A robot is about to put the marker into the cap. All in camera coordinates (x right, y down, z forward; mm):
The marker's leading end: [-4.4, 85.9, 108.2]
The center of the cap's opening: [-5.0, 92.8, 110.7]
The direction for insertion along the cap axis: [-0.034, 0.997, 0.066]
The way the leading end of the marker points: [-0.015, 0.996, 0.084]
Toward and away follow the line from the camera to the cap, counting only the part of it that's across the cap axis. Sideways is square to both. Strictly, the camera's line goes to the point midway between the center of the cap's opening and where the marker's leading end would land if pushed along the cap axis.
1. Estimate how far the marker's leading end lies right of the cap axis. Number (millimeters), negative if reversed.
0

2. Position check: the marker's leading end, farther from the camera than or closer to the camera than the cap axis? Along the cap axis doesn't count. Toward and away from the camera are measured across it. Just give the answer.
closer

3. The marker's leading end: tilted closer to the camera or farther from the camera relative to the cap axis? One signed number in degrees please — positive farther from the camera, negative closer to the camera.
1

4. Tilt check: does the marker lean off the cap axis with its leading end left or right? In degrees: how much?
1 degree right
